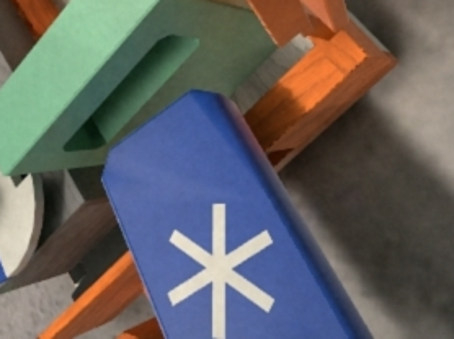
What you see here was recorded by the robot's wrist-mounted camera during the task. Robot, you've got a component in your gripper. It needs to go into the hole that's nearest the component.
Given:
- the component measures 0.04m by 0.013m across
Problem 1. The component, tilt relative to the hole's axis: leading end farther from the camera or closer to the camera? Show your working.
If it were straight, the component would be seen about 69° from end-on
It's seen about 64° from end-on
Its back end leans 69 - 64 = 5° closer to the camera, so its leading end points farther from the camera
Final answer: Farther

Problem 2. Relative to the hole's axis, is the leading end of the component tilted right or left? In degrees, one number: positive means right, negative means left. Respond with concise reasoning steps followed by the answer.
Leading end at [158, 122]
50 mm back along its center line: [247, 303]
If it were straight, that would be at [272, 290]
The difference has a component of 28.4 px left
At about 4.4 px/mm, that's 28.4 / 4.4 = 6.5 mm
Its back end leans asin(6.5 / 50) = 7° that way, so its leading end points right
Final answer: 7

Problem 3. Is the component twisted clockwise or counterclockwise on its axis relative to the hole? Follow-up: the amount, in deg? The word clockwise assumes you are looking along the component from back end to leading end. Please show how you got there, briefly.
Across its leading end, its midline runs from [115, 154] to [203, 89]
Matched to the hole, that would run from [122, 155] to [196, 87]
So it's rolled about 12° clockwise
Final answer: 12 degrees clockwise

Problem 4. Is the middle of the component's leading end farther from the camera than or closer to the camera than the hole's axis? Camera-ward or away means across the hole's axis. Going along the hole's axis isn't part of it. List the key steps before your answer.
Leading end at [158, 122], hole at [130, 96]
Gap along the axis ≈ 7.5 mm
Pushed straight in, it lands at [143, 101]
Its miss has a component of 11.6 px farther from the camera
Scale that way ≈ 1.48 px/mm
Offset = 11.6 / 1.48 = 7.8 mm
Final answer: Farther
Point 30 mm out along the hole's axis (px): [193, 190]
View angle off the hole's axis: 66 degrees
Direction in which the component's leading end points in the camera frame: [-0.39, -0.72, 0.57]
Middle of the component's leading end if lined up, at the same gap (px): [145, 118]
